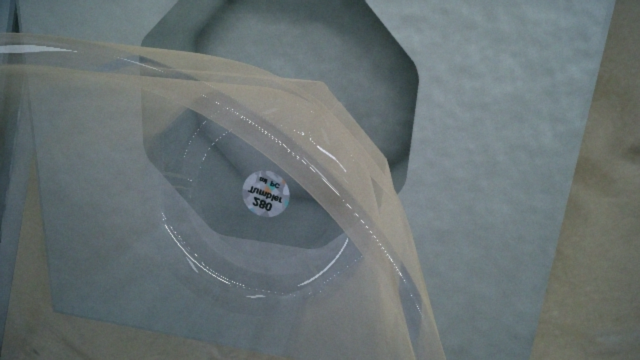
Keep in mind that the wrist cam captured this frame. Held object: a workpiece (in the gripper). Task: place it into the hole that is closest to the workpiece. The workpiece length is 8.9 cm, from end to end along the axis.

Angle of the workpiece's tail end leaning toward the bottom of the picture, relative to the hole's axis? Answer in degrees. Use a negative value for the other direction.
-3
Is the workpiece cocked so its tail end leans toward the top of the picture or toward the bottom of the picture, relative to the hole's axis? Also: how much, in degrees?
3 degrees up
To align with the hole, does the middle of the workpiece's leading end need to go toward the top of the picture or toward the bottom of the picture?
Up
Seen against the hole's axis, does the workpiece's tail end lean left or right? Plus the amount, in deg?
3 degrees right
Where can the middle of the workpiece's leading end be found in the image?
[268, 190]
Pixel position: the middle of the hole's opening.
[270, 115]
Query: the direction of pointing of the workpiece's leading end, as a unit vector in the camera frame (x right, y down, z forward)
[0.16, -0.27, 0.95]
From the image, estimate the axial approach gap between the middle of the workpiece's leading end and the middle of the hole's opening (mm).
3
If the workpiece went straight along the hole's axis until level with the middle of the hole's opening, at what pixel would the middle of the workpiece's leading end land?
[271, 187]
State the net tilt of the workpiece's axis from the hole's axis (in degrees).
4
